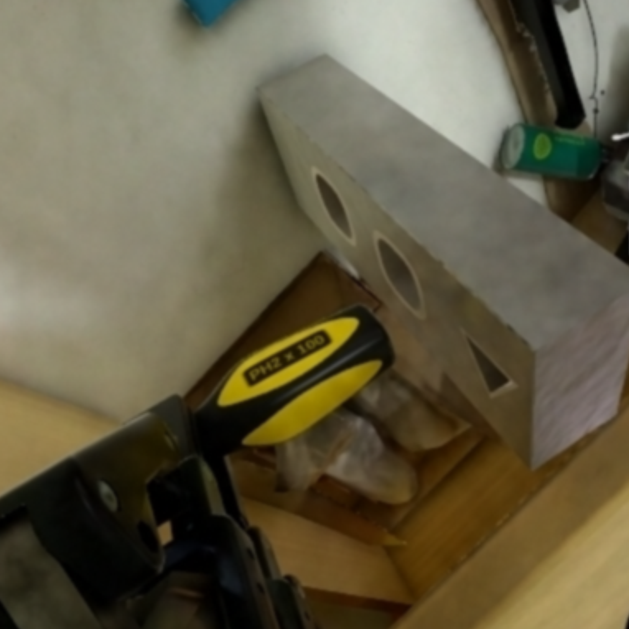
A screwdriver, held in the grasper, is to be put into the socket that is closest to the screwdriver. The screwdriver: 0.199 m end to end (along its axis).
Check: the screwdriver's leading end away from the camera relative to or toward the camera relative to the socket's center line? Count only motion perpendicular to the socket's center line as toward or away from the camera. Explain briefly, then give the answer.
Leading end at (382, 330), socket at (399, 275)
Gap along the axis ≈ 17.3 mm
Pushed straight in, it lands at (424, 305)
Its miss has a component of 7.2 px toward the camera
Scale that way ≈ 0.78 px/mm
Offset = 7.2 / 0.78 = 9.2 mm
So: Toward
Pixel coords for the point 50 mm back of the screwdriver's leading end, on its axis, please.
(254, 406)
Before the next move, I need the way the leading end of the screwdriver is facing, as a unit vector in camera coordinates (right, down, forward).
[0.85, -0.50, 0.16]
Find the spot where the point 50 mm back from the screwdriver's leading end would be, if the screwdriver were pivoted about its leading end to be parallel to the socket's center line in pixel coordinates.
(253, 405)
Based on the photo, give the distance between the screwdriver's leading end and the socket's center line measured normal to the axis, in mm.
16.6 mm
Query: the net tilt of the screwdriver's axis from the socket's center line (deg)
1 degree
